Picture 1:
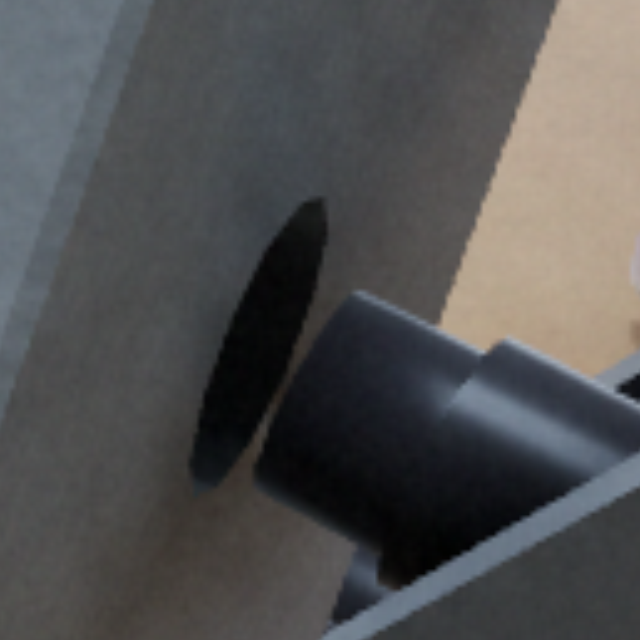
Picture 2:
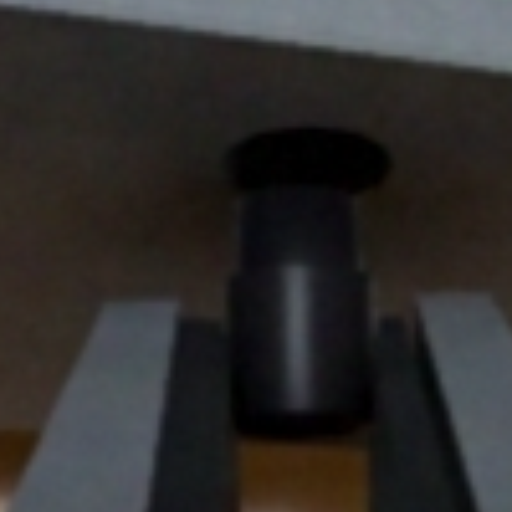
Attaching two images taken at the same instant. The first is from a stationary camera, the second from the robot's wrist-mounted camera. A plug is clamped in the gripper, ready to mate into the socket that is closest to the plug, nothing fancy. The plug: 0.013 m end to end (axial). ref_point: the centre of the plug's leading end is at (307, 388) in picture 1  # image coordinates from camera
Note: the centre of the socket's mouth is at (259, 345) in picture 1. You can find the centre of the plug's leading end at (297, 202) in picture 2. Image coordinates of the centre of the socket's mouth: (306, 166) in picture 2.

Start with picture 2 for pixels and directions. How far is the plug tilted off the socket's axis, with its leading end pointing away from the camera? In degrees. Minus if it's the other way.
-6

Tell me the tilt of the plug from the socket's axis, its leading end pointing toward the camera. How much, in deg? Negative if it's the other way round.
+6

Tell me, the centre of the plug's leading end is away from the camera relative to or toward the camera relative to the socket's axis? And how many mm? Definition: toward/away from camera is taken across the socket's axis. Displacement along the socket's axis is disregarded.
0 mm

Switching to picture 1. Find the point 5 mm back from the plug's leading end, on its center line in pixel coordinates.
(458, 467)

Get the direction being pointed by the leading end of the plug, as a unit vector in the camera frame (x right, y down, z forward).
[-0.88, -0.45, 0.16]

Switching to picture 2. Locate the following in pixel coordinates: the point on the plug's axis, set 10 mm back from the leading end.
(300, 385)

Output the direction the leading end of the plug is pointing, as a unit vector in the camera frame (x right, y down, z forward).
[-0.02, -1.00, 0.09]

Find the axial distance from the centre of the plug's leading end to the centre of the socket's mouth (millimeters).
2 mm

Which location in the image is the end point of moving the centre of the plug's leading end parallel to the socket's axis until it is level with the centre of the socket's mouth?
(296, 170)

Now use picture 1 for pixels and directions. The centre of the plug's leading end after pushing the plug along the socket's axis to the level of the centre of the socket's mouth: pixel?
(249, 365)

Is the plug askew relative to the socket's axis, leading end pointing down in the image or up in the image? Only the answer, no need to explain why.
up

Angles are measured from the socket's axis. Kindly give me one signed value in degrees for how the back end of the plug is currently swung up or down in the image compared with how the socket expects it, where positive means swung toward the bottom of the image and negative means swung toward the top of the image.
+5°
